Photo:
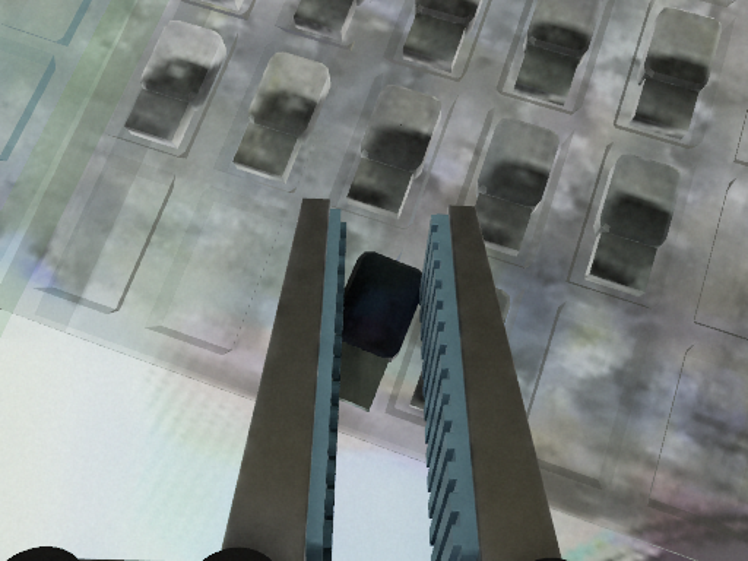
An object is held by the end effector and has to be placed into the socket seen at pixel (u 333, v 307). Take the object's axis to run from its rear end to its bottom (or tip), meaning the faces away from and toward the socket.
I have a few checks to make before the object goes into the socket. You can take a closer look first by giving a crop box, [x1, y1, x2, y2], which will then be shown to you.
[120, 151, 530, 561]
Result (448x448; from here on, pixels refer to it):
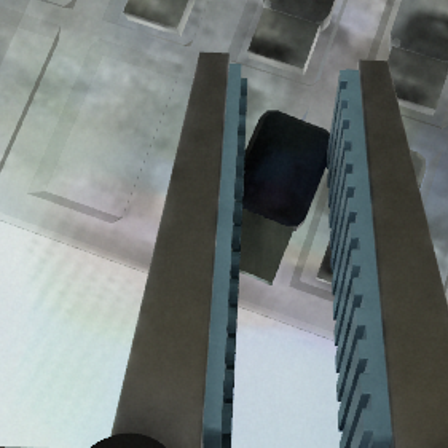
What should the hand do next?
Swing the object's rear end 5° left and 3° down in the image, pivoting on its bottom. Roll it 2° counterclockwise, as seen from its rear end. Shift the object 7.6 mm left and 7.0 mm up in the image. Then guide it straight in.
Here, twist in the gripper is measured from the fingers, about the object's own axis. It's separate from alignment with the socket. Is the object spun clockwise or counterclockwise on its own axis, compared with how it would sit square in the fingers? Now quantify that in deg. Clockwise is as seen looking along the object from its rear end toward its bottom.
clockwise, 20°
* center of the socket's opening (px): [233, 171]
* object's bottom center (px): [270, 200]
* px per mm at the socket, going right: 5.1
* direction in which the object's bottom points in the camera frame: [-0.03, 0.29, 0.96]
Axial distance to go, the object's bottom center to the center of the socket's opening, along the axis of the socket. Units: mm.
Can't tell exactly from nearly end-on: roughly 0 to 12 mm. A look from the side would help.
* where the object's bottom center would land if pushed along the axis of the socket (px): [272, 206]
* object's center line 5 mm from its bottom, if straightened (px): [269, 195]
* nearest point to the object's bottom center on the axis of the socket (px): [229, 162]
